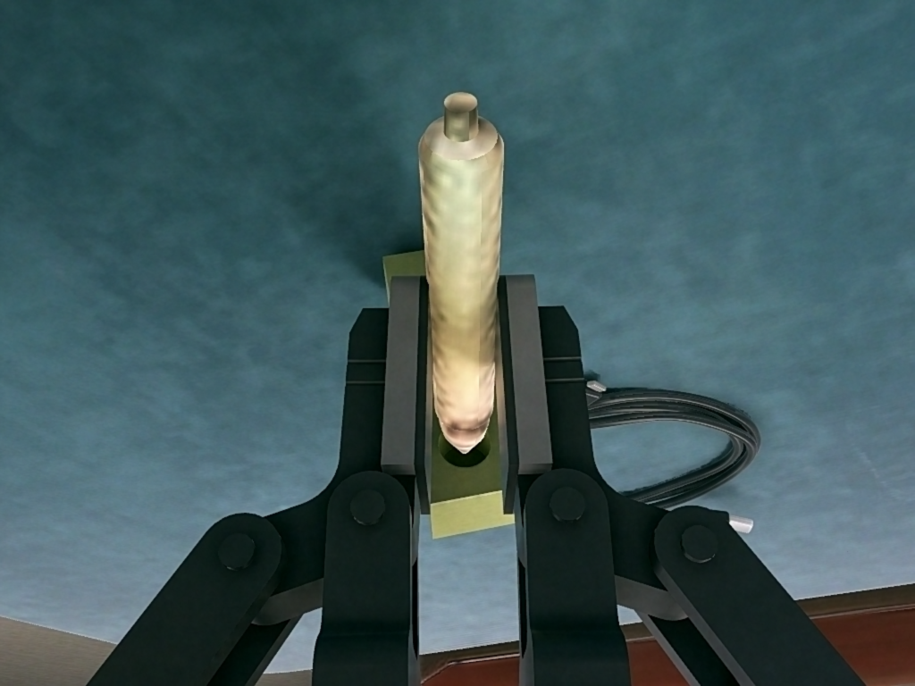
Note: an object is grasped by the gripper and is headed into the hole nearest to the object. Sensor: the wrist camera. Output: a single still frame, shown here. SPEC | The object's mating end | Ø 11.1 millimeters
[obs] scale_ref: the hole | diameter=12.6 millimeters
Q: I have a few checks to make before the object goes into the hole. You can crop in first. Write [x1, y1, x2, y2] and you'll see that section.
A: [370, 310, 550, 490]
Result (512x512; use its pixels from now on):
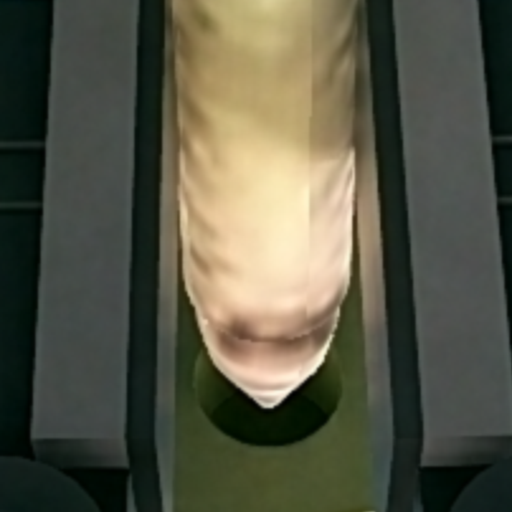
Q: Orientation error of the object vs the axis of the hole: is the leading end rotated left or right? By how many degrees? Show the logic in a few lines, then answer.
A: Leading end at (268, 399)
30 mm back along its center line: (266, 190)
If it were straight, that would be at (269, 220)
The difference has a component of 3.9 px left
At about 14.02 px/mm, that's 3.9 / 14.02 = 0.3 mm
Its back end leans asin(0.3 / 30) = 1° that way, so its leading end points right
Answer: 1° right
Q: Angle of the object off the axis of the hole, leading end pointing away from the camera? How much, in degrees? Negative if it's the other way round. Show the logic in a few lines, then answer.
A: If it were straight, the object would be seen about 25° from end-on
It's seen about 30° from end-on
Its back end leans 30 - 25 = 5° away from the camera, so its leading end points towards the camera
Answer: -5
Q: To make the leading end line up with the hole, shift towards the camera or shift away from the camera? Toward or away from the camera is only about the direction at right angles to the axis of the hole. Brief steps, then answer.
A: Leading end at (268, 399), hole at (268, 377)
Gap along the axis ≈ 3.9 mm
Pushed straight in, it lands at (268, 418)
Its miss has a component of 41.1 px towards the camera
Scale that way ≈ 10.94 px/mm
Offset = 41.1 / 10.94 = 3.8 mm
Answer: away
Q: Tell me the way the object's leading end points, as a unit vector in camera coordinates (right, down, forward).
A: [0.01, 0.60, 0.80]
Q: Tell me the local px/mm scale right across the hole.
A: 11.9
